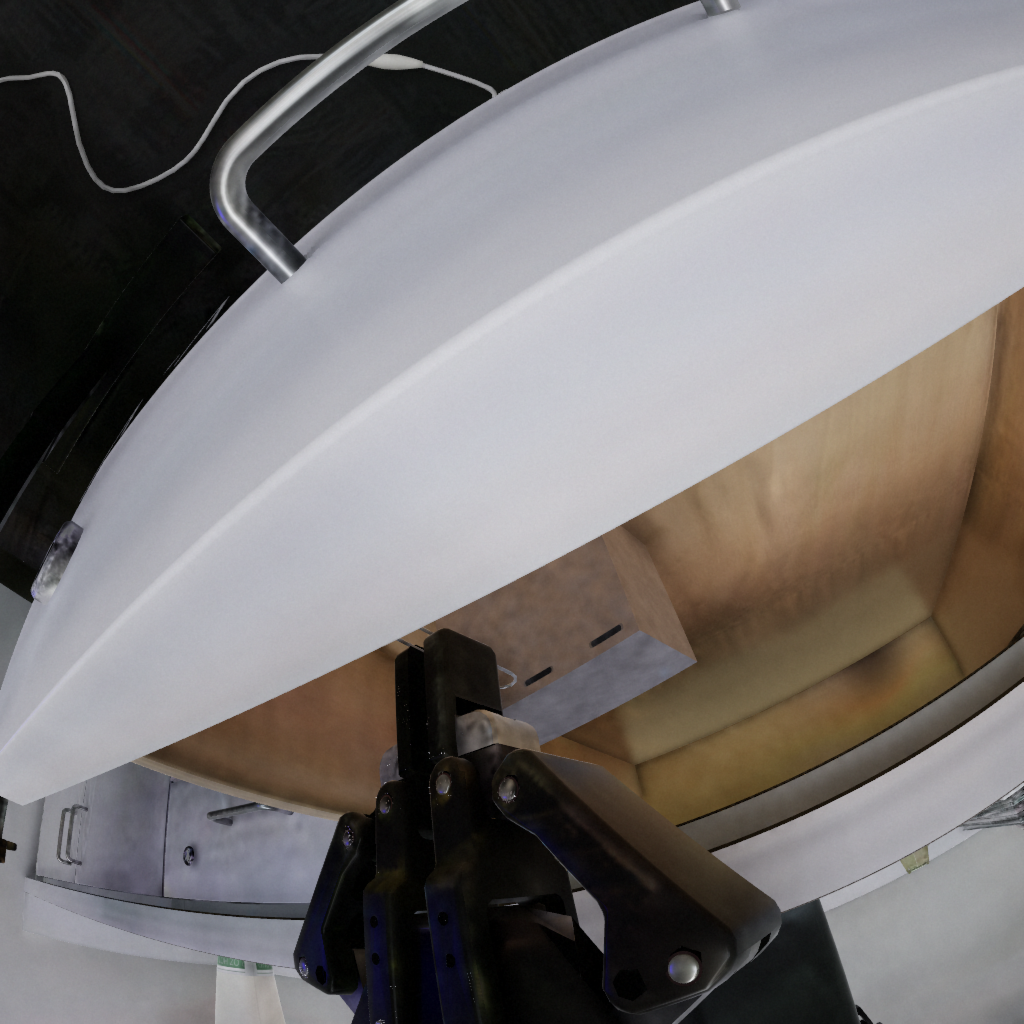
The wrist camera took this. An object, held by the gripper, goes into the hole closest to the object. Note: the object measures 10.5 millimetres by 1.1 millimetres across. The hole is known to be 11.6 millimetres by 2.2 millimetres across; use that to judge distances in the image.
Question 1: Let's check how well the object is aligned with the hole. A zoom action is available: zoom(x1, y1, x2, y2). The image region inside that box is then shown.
zoom(460, 640, 560, 740)
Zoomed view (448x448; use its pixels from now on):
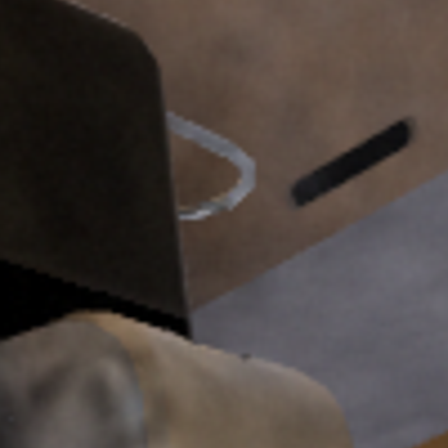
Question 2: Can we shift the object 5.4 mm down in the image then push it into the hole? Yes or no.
No. That move goes the wrong way. Swing the object's tail end 5° down in the image and 4° closer to the camera, pivoting on its leading end. Move the object 5.4 mm up in the image. Then slide it straight in.
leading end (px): (233, 203)
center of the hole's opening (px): (350, 164)
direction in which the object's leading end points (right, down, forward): [0.68, 0.52, 0.52]
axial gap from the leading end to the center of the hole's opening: 9.9 mm
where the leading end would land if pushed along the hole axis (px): (323, 231)
